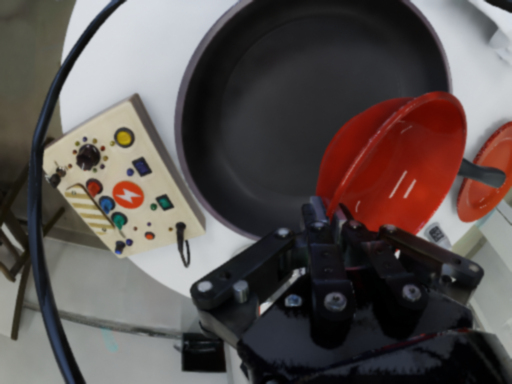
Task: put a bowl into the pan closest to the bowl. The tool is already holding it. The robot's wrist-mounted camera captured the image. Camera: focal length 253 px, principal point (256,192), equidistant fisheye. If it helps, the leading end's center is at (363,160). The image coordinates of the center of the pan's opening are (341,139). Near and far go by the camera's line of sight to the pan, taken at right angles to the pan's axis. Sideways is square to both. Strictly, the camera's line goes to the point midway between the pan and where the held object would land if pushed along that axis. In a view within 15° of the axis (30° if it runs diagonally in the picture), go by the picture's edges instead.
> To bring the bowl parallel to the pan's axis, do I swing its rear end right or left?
Left

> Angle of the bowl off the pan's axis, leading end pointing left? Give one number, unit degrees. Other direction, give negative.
9
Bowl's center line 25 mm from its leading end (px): (382,175)
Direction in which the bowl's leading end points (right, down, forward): [-0.37, -0.56, 0.74]
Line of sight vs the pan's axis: 37°
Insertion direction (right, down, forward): [-0.15, -0.61, 0.78]
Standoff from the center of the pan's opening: 0.0382 m
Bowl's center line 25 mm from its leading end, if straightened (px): (377,176)
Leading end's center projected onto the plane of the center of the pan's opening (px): (345,140)
